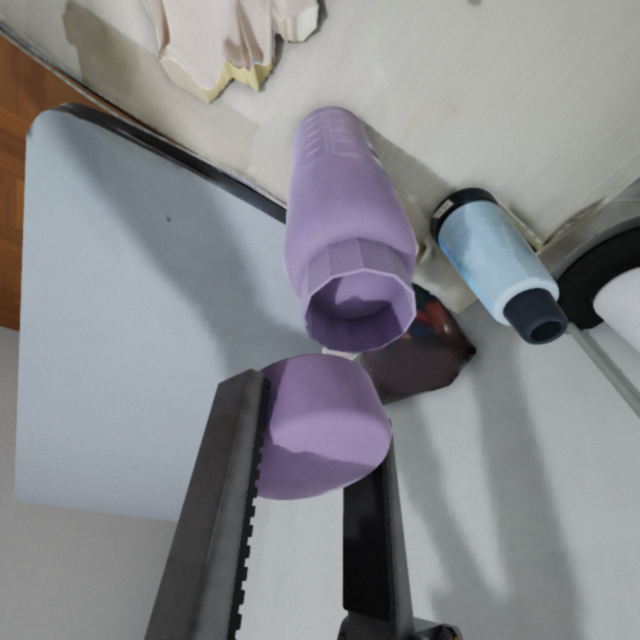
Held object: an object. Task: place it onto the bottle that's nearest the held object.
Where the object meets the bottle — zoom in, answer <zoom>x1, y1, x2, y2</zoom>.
<zoom>140, 200, 530, 590</zoom>
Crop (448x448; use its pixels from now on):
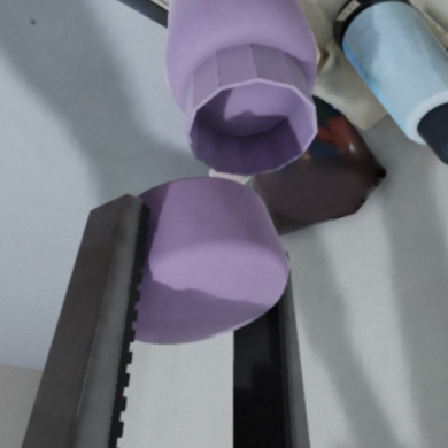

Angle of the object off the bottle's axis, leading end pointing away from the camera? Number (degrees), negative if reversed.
2

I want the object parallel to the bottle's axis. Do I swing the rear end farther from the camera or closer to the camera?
Farther

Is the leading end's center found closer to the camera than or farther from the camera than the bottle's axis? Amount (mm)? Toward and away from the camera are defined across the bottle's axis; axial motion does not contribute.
Farther, 15.2 mm

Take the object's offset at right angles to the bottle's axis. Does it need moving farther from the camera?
No.

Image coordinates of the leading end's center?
(188,230)

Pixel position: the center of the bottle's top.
(251,133)

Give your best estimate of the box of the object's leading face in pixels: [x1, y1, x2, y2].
[105, 174, 264, 274]

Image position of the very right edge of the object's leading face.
(264,212)

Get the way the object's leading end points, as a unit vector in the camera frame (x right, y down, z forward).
[-0.22, -0.64, 0.73]

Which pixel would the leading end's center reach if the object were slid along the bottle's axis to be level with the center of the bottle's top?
(188,165)

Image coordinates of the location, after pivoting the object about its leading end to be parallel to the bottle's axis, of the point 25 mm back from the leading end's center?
(187,304)
